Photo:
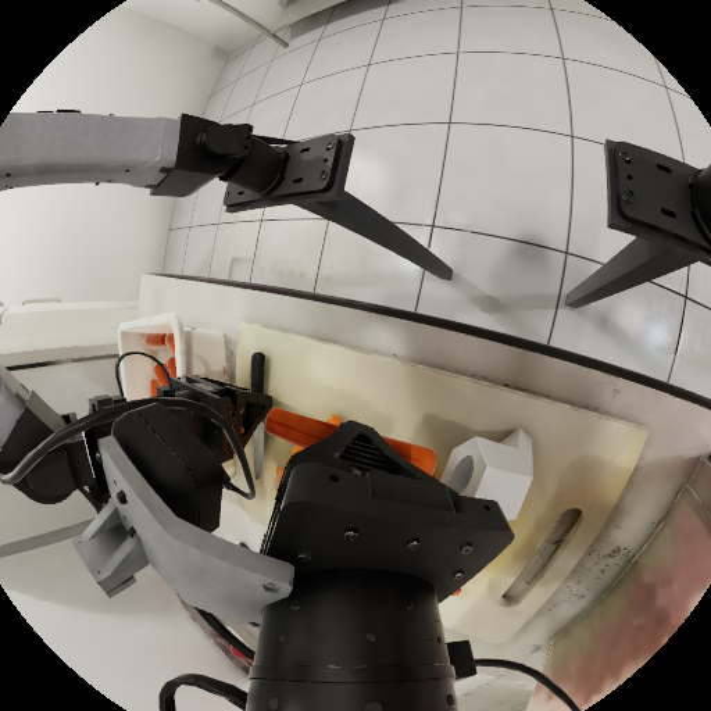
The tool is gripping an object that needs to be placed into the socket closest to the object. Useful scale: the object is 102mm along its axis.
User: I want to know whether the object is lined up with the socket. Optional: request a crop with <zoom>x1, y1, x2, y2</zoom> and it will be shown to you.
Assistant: <zoom>270, 270, 570, 570</zoom>
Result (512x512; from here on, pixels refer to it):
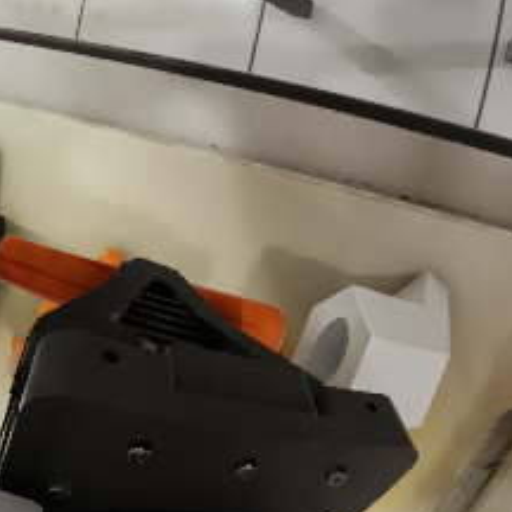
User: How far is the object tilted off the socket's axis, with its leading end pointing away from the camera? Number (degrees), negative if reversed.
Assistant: 1
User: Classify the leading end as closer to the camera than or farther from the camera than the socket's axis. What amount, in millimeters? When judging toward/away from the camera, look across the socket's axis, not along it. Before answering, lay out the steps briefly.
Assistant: Leading end at (271, 342), socket at (325, 355)
Gap along the axis ≈ 16.0 mm
Pushed straight in, it lands at (308, 352)
Its miss has a component of 16.6 px farther from the camera
Scale that way ≈ 1.33 px/mm
Offset = 16.6 / 1.33 = 12.5 mm
Final answer: farther, 12.5 mm
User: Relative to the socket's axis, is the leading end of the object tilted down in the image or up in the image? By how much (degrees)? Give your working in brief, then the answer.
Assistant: Leading end at (271, 342)
50 mm back along its center line: (141, 305)
If it were straight, that would be at (141, 303)
The difference has a component of 1.4 px down in the image
At about 2.92 px/mm, that's 1.4 / 2.92 = 0.5 mm
Its tail end leans asin(0.5 / 50) = 1° that way, so its leading end points up in the image
Final answer: up, 1°
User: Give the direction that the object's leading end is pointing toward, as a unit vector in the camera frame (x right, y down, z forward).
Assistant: [0.94, 0.34, 0.09]
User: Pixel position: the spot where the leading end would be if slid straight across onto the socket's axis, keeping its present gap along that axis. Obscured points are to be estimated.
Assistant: (286, 345)
